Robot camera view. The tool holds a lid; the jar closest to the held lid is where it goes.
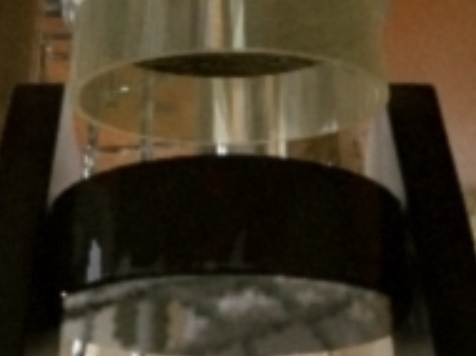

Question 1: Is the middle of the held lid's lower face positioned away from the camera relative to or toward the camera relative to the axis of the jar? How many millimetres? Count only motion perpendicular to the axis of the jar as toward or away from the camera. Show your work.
Leading end at (226, 219), jar at (228, 104)
Gap along the axis ≈ 12.2 mm
Pushed straight on, it lands at (225, 125)
Its miss has a component of 21.1 px away from the camera
Scale that way ≈ 2.17 px/mm
Offset = 21.1 / 2.17 = 9.7 mm
Answer: away, 9.7 mm

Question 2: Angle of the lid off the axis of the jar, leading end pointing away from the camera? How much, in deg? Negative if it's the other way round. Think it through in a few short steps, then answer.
If it were straight, the lid would be seen about 80° from end-on
It's seen about 72° from end-on
Its back end leans 80 - 72 = 8° toward the camera, so its leading end points away from the camera
Answer: 8

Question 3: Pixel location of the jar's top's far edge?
(228, 145)

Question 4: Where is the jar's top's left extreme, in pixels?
(67, 105)

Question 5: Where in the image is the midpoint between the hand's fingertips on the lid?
(226, 122)

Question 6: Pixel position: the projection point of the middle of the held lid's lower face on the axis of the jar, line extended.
(229, 205)
